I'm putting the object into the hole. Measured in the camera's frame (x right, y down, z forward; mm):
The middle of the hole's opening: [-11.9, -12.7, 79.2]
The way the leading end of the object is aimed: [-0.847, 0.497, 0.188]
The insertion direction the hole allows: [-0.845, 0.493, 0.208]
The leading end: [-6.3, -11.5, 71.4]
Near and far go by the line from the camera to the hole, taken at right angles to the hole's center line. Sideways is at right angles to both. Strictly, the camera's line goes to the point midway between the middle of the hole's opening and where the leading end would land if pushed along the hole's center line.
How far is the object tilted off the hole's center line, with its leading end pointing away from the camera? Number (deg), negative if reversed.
-1

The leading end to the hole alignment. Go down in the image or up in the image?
Up

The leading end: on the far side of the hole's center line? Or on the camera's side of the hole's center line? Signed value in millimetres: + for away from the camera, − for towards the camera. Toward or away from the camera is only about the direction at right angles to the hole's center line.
-7.4
